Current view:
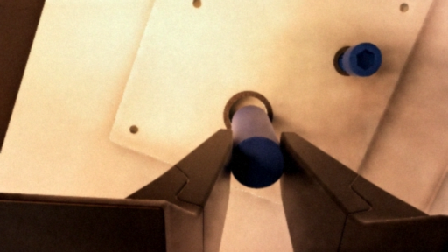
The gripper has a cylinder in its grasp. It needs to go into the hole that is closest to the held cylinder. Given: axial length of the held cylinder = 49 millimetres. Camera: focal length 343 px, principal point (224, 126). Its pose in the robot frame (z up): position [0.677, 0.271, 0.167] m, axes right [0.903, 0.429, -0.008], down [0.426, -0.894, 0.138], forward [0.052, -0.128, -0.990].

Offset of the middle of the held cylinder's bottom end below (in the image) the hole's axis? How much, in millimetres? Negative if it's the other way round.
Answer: 2.5
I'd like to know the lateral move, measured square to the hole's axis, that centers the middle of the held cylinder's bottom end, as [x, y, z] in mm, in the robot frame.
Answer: [-1.7, 2.0, 0.0]
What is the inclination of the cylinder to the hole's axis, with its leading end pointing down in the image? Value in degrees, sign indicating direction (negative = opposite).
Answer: -6
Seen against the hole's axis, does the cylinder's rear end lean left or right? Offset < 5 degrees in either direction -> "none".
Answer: none
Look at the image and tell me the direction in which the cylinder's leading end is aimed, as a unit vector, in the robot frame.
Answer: [-0.03, 0.11, -0.99]
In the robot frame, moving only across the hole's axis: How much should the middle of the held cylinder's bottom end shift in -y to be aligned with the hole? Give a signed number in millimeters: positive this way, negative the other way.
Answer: -2.0
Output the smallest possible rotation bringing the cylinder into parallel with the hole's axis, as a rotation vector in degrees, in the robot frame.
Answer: [-6, -1, 0]
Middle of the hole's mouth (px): (248, 115)
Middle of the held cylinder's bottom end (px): (250, 123)
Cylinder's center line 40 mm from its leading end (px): (256, 153)
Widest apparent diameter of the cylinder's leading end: 38 px
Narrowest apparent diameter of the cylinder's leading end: 36 px
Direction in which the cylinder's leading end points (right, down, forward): [0.03, -0.24, 0.97]
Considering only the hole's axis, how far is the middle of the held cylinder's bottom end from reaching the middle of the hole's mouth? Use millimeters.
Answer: Can't tell exactly from nearly end-on: about 0 to 14 mm. A look from the side would help.
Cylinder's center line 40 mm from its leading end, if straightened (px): (259, 140)
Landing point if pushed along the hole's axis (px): (249, 121)
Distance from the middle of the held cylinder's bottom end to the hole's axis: 2.6 mm
